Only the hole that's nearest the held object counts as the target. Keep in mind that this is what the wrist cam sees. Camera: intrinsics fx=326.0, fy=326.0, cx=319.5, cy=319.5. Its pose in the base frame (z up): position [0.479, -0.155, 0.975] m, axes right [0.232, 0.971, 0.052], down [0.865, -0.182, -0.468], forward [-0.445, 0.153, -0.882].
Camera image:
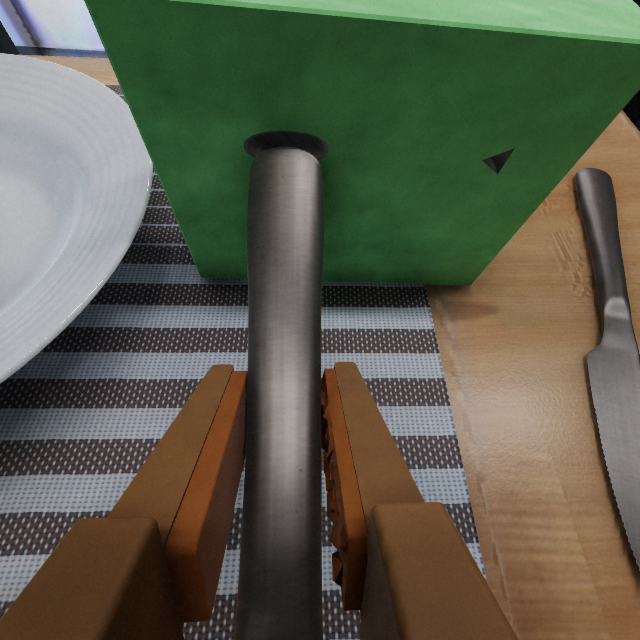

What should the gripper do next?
It's lined up and straight, so guide it straight in.
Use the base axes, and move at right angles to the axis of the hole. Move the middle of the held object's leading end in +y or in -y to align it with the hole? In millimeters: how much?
-y, 0.2 mm
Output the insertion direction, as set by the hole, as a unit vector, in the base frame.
[-0.98, 0.22, 0.00]
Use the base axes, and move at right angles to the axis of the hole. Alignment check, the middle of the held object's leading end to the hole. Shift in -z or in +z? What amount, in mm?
-z, 0.7 mm
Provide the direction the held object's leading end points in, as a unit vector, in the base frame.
[-0.98, 0.20, -0.01]
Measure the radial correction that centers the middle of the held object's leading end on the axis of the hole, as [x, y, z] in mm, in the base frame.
[-0.1, -0.2, -0.7]
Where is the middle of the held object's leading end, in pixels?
(286, 150)
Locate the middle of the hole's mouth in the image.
(286, 148)
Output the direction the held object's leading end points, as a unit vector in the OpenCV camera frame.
[-0.03, -0.88, 0.47]
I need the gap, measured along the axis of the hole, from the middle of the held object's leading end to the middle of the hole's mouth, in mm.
1.9 mm
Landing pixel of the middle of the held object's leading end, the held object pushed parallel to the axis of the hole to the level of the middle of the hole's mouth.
(287, 146)
